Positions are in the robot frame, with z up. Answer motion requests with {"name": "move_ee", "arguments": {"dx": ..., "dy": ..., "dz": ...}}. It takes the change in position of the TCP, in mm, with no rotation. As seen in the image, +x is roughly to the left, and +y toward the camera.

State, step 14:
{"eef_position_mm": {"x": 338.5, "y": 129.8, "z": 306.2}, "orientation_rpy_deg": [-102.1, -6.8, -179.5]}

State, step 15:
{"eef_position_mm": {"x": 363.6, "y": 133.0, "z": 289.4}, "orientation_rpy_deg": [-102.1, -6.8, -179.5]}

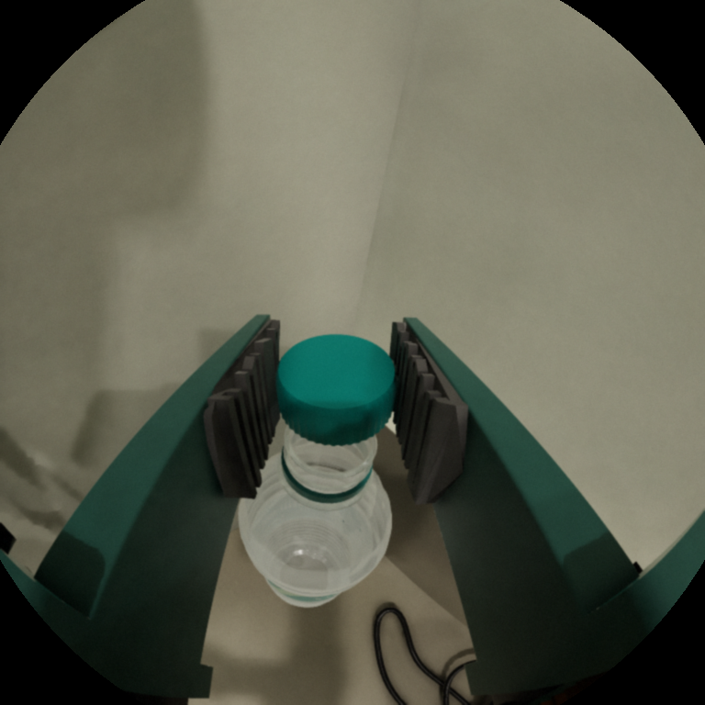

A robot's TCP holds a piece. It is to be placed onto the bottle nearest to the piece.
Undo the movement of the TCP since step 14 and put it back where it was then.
{"name": "move_ee", "arguments": {"dx": -25.1, "dy": -3.2, "dz": 16.8}}

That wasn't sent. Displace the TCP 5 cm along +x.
{"name": "move_ee", "arguments": {"dx": 50.0, "dy": 0.0, "dz": 0.0}}

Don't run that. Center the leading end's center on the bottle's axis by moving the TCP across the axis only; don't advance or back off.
{"name": "move_ee", "arguments": {"dx": -0.1, "dy": 4.6, "dz": 0.0}}

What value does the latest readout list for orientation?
[-102.1, -6.8, -179.5]
